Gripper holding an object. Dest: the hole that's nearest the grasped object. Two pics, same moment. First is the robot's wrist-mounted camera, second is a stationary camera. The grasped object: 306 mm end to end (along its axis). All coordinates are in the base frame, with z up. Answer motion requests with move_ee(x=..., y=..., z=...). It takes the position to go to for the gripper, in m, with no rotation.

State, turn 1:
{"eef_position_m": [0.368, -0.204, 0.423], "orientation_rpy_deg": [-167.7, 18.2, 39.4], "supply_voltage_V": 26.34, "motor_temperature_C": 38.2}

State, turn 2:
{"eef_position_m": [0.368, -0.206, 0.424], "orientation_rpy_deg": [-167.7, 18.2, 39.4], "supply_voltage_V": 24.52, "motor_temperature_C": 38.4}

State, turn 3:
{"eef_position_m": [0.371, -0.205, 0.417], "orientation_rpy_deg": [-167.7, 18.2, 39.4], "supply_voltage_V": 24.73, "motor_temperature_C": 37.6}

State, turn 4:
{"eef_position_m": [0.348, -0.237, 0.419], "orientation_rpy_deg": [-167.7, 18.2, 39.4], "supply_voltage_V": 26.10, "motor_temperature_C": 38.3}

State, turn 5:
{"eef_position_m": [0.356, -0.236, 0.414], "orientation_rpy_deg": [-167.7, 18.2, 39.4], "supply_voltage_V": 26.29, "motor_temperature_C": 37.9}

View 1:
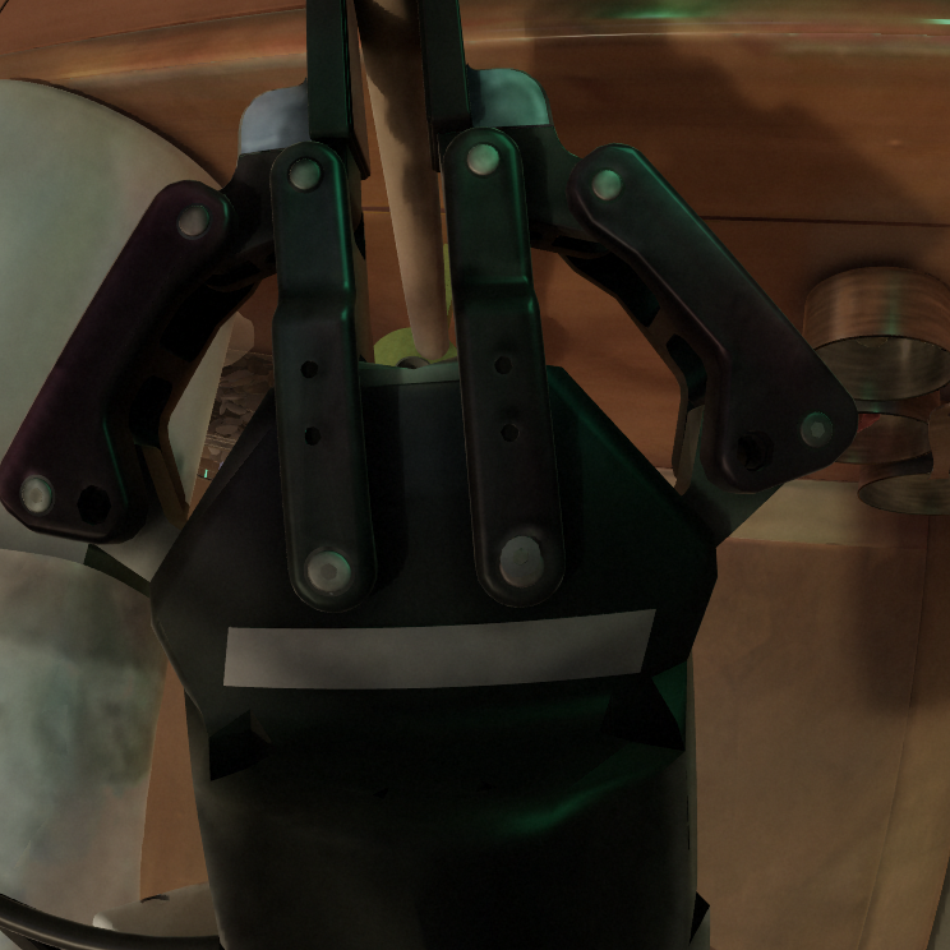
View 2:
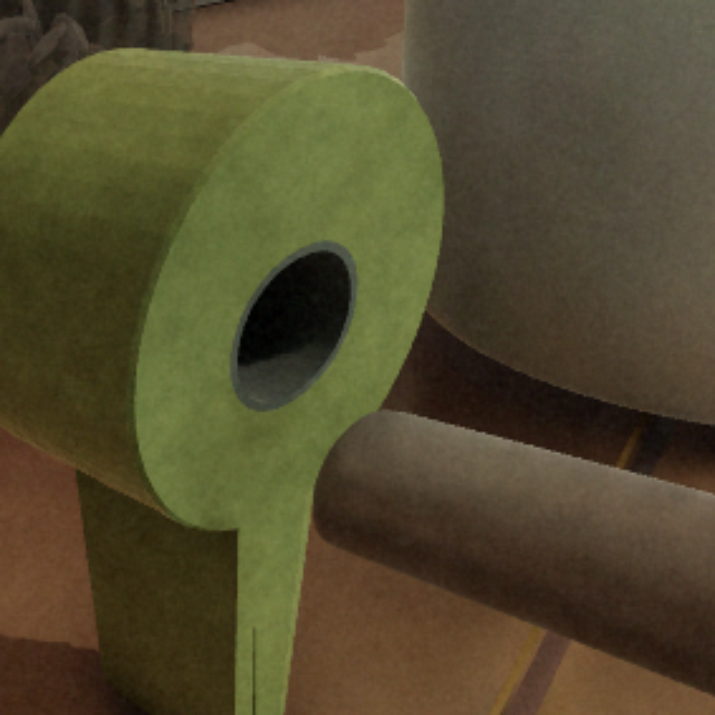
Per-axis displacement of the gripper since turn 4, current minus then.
[0.008, 0.001, -0.005]

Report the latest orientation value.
[-167.7, 18.2, 39.4]
